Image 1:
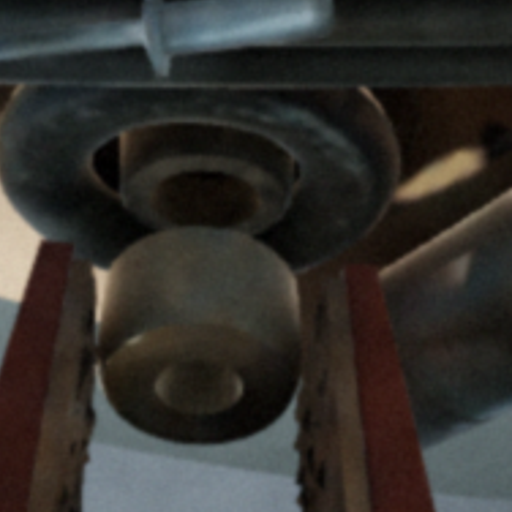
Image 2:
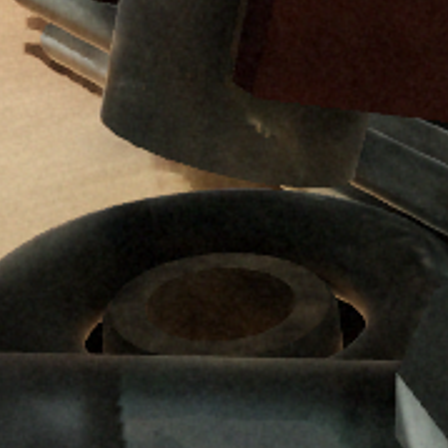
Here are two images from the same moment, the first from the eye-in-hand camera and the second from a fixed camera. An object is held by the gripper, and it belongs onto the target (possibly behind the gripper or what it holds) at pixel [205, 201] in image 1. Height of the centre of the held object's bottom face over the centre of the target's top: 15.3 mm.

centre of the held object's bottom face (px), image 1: [200, 298]
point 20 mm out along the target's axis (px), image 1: [200, 342]
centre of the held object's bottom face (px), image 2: [230, 143]
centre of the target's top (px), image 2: [221, 302]
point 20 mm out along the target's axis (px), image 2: [203, 97]
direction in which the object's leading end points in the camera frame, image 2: [-0.27, 0.90, 0.35]
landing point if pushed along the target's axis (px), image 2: [242, 294]
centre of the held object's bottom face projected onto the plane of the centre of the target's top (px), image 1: [204, 191]
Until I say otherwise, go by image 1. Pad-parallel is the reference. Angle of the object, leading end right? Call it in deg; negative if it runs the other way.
-1
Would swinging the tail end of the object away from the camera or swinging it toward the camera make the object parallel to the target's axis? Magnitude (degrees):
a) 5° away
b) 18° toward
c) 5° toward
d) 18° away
d
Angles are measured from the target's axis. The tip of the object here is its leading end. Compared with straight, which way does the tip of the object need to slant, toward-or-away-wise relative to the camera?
Toward the camera
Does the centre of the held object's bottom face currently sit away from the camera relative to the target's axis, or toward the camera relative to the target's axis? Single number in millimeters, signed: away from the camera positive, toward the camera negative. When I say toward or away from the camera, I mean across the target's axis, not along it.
-2.3
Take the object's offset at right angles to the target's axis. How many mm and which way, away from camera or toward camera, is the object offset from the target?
2.3 mm toward the camera.
